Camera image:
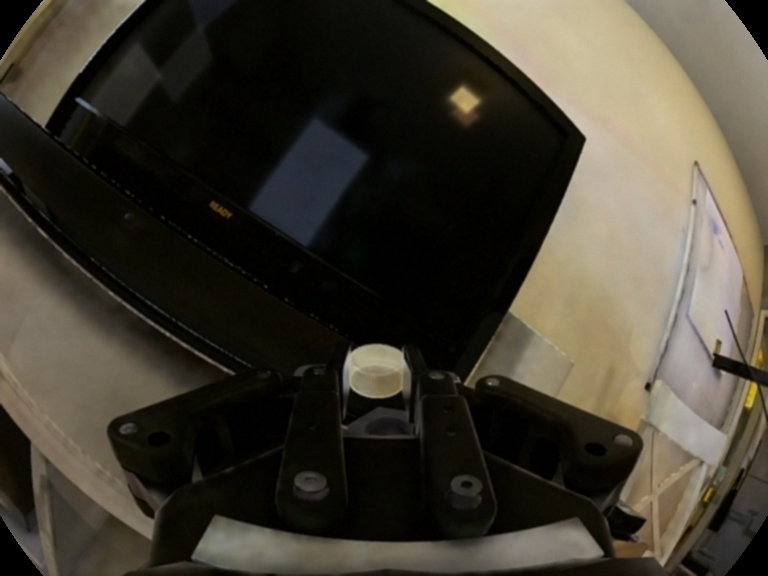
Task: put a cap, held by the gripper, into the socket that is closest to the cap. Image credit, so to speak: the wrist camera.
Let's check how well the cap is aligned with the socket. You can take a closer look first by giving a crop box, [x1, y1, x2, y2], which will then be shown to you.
[260, 310, 500, 550]
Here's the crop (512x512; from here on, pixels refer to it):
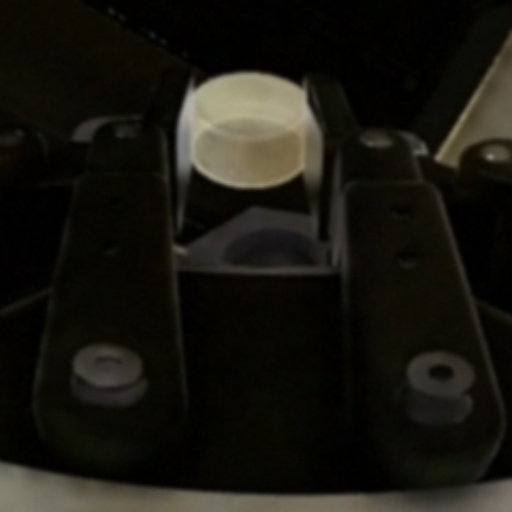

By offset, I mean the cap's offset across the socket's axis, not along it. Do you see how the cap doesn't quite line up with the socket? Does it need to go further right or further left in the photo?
It needs to go further right.

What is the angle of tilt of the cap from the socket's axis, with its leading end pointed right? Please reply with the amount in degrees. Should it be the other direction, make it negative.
-5

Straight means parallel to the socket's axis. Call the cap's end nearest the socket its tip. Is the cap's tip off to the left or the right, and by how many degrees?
The left, 5°

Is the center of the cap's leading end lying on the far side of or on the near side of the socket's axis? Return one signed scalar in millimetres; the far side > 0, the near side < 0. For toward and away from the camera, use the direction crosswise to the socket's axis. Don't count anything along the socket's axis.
-12.9

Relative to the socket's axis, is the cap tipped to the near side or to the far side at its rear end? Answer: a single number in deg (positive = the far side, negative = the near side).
-1

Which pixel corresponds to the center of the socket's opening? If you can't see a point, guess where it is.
(271, 261)

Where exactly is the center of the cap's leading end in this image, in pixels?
(249, 149)

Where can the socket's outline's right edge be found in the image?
(322, 257)

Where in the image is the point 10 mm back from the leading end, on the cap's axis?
(250, 113)

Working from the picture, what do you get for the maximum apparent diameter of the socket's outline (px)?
102 px

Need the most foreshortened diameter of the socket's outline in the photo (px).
70 px

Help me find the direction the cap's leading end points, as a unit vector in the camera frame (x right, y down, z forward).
[-0.04, 0.94, 0.34]

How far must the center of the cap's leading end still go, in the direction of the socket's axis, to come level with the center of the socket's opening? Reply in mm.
49.6 mm

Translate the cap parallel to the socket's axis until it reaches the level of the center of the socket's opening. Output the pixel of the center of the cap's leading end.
(261, 296)
